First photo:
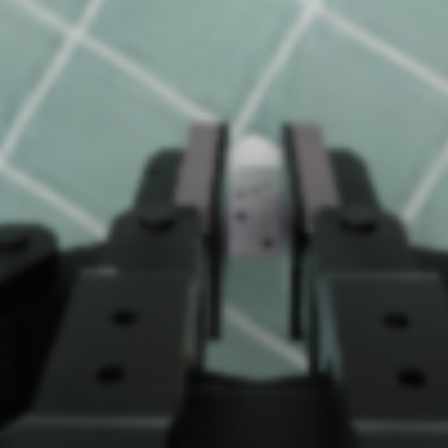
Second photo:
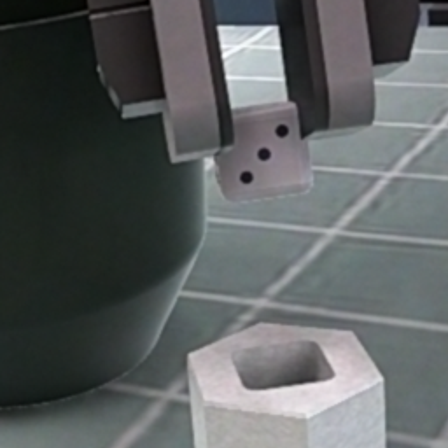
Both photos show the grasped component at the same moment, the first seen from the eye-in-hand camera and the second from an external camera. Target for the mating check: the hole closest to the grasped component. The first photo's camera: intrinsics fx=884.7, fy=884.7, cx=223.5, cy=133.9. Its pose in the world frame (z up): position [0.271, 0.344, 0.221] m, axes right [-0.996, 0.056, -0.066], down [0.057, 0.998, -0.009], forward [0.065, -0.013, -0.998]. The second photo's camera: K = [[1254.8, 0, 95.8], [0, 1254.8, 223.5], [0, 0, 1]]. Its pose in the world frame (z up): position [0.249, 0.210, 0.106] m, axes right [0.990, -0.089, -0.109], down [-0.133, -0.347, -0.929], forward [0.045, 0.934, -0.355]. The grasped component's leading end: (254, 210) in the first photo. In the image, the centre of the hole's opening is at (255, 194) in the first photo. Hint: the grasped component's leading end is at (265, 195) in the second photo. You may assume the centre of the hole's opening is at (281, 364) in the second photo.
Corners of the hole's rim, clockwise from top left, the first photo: (226, 168), (281, 165), (284, 220), (229, 223)
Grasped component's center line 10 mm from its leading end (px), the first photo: (254, 227)
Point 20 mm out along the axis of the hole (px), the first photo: (252, 200)
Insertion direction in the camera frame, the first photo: [0.07, 0.01, 1.00]
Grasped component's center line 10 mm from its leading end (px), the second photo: (255, 117)
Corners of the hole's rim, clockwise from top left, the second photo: (227, 350), (315, 338), (339, 379), (245, 392)
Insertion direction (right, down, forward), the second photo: [0.11, 0.93, 0.35]
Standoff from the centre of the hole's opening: 2.3 cm
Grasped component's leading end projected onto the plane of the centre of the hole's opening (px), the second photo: (276, 359)
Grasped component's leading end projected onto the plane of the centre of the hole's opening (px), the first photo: (257, 202)
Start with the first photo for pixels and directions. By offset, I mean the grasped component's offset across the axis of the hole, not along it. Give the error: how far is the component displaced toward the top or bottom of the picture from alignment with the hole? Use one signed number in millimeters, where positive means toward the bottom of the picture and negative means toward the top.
+2 mm
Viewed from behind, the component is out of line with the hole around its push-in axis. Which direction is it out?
Clockwise
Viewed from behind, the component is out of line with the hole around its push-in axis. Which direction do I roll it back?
Counterclockwise
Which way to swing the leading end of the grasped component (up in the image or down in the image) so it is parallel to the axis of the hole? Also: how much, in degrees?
14° down
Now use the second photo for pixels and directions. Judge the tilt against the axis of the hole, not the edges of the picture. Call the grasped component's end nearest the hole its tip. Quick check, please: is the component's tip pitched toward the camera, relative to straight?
Yes
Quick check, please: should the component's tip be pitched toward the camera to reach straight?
No
